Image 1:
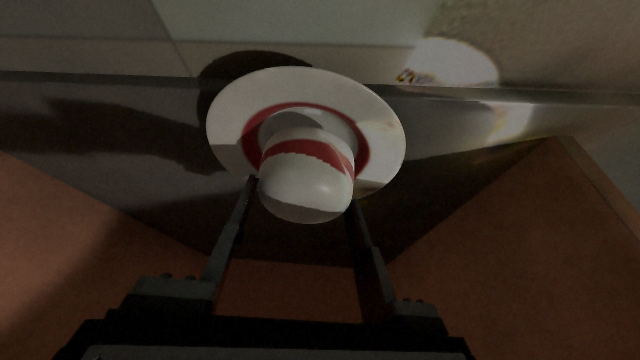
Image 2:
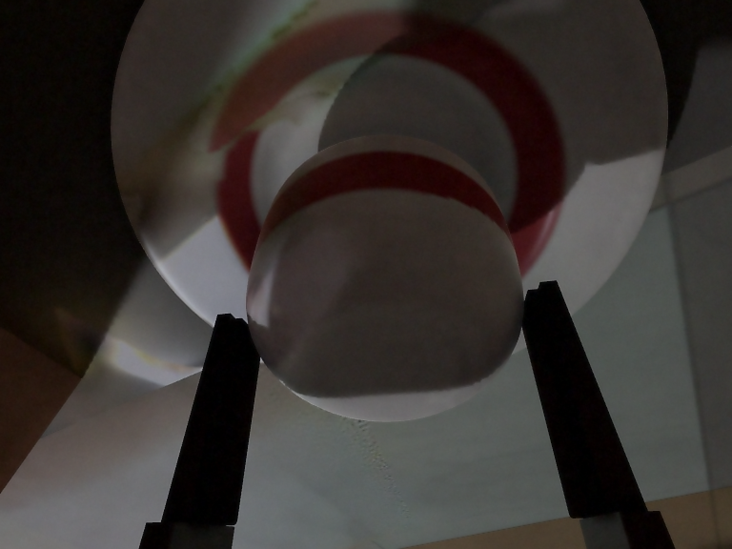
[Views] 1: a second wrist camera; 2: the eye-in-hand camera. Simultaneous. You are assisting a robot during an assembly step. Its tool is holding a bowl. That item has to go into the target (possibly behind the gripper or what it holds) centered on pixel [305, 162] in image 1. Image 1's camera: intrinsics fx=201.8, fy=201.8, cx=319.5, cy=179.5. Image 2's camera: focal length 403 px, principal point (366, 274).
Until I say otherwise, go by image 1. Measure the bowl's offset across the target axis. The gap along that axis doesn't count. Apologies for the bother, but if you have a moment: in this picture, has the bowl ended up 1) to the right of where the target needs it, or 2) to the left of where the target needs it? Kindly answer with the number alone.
1

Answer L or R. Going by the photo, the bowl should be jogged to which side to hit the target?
L

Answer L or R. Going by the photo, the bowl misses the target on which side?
R

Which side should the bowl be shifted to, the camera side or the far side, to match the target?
The far side, 7.3 mm.

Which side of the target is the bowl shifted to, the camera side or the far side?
The camera side, 7.3 mm.
